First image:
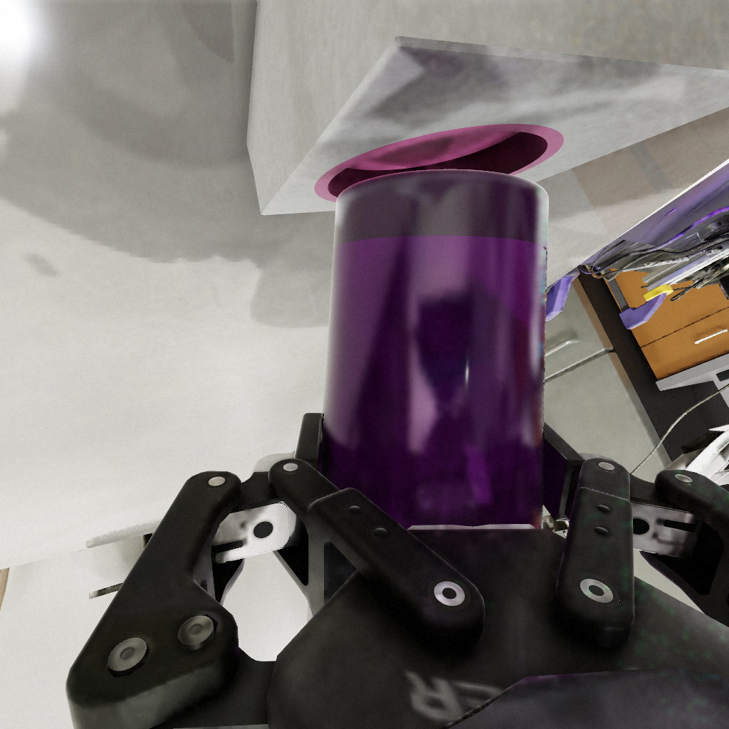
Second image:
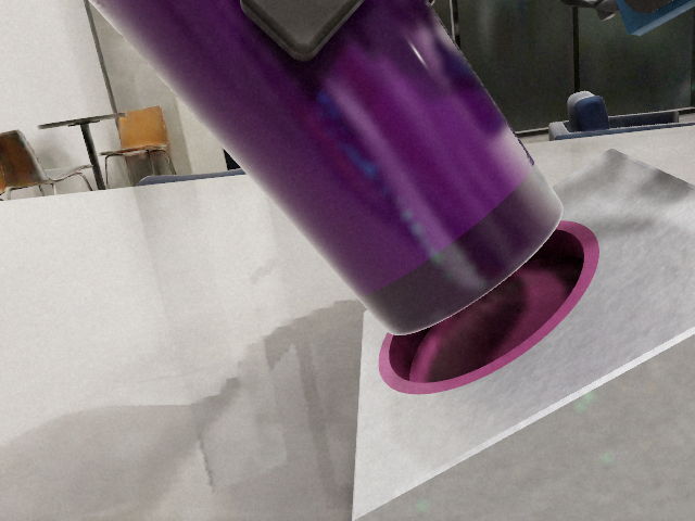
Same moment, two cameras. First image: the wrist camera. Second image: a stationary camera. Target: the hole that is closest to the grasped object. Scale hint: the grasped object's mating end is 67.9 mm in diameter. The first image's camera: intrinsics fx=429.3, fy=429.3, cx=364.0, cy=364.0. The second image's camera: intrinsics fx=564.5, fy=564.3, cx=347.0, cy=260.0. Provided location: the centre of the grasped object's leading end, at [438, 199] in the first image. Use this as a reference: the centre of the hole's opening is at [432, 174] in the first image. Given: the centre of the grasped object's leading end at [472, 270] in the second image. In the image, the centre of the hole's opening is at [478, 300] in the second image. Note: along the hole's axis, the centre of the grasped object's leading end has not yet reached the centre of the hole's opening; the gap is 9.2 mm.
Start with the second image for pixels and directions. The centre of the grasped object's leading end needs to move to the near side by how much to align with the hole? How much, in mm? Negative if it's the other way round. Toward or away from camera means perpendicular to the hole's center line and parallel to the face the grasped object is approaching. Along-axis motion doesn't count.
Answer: 1

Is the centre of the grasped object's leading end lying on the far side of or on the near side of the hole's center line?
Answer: far side

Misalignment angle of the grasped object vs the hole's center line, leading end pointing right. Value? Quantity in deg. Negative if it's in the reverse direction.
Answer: 0.9

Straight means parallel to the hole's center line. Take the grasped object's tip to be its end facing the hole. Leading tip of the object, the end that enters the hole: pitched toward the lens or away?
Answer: Toward the lens

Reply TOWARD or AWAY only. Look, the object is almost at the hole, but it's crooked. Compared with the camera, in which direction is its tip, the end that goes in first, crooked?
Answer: TOWARD
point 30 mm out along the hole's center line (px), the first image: [442, 265]
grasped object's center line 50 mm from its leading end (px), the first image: [431, 351]
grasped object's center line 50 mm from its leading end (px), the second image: [375, 144]
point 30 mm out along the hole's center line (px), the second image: [424, 228]
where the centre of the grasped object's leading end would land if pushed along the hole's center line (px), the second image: [488, 291]
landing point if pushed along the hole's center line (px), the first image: [435, 170]

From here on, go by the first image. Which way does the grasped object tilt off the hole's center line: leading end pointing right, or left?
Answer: right

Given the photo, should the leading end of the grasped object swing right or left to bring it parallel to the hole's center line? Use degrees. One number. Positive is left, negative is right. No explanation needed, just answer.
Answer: 9.2
